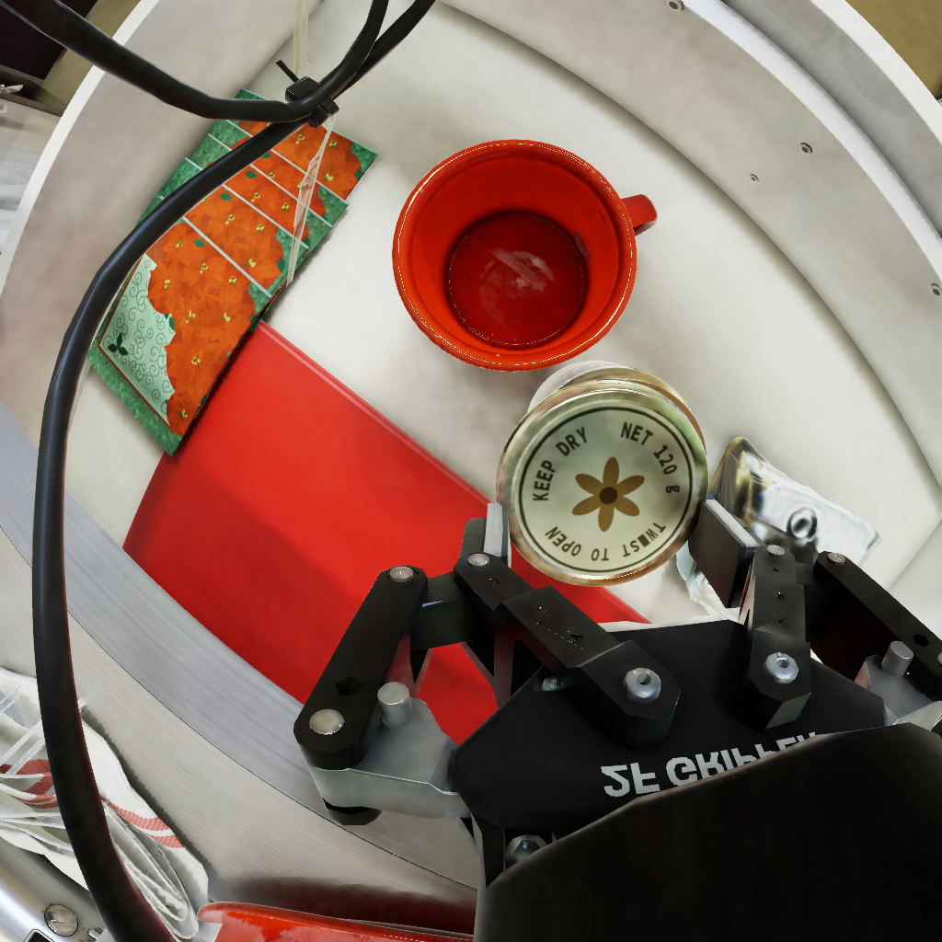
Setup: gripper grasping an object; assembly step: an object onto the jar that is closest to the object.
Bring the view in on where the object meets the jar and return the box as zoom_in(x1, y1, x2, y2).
zoom_in(420, 260, 820, 660)
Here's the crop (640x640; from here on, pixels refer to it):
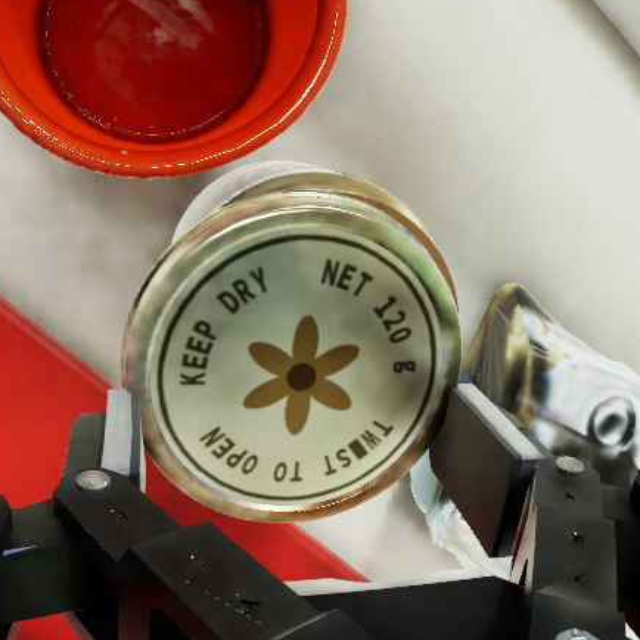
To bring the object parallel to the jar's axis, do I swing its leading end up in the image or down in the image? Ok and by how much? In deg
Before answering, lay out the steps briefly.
Leading end at [293, 361]
10 mm back along its center line: [303, 380]
If it were straight, that would be at [301, 376]
The difference has a component of 4.0 px down in the image
At about 4.75 px/mm, that's 4.0 / 4.75 = 0.8 mm
Its back end leans asin(0.8 / 10) = 5° that way, so its leading end points up in the image
Final answer: Down, 5°
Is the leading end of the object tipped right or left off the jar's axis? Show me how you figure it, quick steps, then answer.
Leading end at [293, 361]
10 mm back along its center line: [303, 380]
If it were straight, that would be at [301, 376]
The difference has a component of 2.0 px right
At about 4.83 px/mm, that's 2.0 / 4.83 = 0.4 mm
Its back end leans asin(0.4 / 10) = 2° that way, so its leading end points left
Final answer: Left
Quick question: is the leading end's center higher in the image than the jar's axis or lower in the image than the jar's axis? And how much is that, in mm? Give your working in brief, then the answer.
Leading end at [293, 361], jar at [327, 335]
Gap along the axis ≈ 16.6 mm
Pushed straight on, it lands at [282, 340]
Its miss has a component of 7.0 px down in the image
Scale that way ≈ 4.14 px/mm
Offset = 7.0 / 4.14 = 1.7 mm
Final answer: Lower, 1.7 mm
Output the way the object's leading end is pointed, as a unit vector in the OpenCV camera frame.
[0.06, -0.35, 0.94]
